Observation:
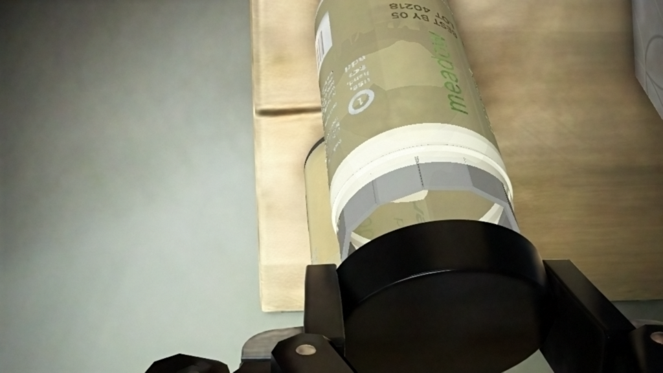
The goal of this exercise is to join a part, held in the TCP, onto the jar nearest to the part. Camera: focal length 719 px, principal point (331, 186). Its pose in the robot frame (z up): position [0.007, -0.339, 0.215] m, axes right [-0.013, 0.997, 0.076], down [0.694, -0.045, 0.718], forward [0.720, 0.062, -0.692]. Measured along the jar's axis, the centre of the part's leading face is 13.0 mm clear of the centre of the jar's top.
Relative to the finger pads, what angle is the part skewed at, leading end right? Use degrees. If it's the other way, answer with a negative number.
-1
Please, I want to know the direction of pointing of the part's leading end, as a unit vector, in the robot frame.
[-0.01, 0.00, -1.00]
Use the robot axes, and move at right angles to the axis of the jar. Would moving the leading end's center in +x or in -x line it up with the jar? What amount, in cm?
+x, 0.07 cm
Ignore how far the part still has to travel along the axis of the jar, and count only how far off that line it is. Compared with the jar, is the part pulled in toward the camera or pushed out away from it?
Pulled in
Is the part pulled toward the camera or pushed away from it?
pulled
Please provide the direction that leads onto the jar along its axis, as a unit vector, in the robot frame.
[0.00, 0.00, -1.00]
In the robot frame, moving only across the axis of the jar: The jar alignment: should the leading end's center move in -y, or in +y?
+y
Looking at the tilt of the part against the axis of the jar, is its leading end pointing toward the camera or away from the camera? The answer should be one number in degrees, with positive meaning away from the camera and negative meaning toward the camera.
0
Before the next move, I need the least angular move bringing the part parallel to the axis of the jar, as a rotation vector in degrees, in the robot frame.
[0, -1, 0]
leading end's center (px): (434, 288)
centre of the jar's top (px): (429, 246)
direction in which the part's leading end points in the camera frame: [-0.07, -0.72, 0.69]
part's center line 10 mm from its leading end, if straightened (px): (442, 324)
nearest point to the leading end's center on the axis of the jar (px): (439, 289)
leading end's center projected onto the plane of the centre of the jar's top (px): (425, 245)
